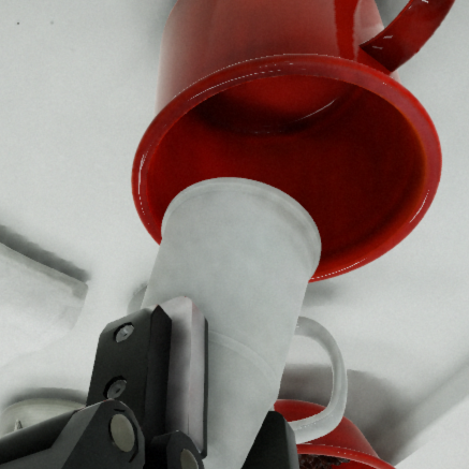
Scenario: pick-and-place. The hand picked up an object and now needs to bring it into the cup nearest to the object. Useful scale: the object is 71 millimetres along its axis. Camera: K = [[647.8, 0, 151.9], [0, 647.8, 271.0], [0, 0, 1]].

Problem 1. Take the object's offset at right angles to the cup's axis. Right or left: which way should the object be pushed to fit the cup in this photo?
It should be pushed to the right.

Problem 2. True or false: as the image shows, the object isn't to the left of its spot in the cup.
False

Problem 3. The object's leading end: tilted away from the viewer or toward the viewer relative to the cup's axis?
Away

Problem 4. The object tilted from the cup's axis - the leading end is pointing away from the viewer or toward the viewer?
Away

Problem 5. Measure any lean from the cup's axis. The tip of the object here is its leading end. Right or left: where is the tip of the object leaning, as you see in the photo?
right

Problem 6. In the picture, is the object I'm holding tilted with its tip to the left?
No

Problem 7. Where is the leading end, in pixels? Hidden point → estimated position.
[239, 239]

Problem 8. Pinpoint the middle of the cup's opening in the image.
[281, 195]

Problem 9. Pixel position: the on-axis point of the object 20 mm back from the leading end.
[225, 290]

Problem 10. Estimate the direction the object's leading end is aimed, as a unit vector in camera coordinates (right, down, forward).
[0.29, -0.71, 0.64]

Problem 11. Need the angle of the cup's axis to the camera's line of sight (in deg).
44

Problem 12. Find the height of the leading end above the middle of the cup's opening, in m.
0.0186

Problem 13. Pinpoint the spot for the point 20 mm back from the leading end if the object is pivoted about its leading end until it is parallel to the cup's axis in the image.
[242, 294]

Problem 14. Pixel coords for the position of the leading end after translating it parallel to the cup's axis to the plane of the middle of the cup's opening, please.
[238, 195]
